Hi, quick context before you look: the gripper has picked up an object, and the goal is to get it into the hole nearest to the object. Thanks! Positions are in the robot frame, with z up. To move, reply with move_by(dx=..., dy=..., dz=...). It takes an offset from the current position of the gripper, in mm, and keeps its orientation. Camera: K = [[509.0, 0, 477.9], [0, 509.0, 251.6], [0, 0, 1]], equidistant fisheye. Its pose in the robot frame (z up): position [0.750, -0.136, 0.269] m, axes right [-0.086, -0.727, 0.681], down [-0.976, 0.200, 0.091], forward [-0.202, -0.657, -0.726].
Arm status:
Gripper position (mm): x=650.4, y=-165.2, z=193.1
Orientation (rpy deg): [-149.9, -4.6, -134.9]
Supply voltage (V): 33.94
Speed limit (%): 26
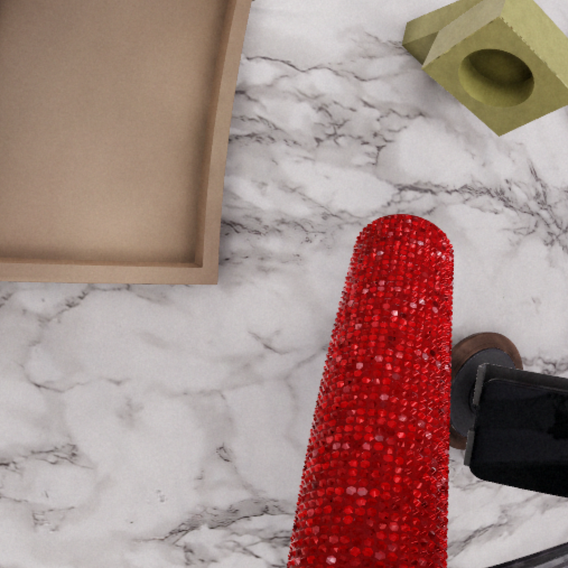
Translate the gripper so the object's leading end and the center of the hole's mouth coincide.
move_by(dx=72.8, dy=-83.4, dz=-23.7)
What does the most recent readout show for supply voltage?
33.94 V
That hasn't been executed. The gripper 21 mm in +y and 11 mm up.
move_by(dx=0.0, dy=21.0, dz=11.0)
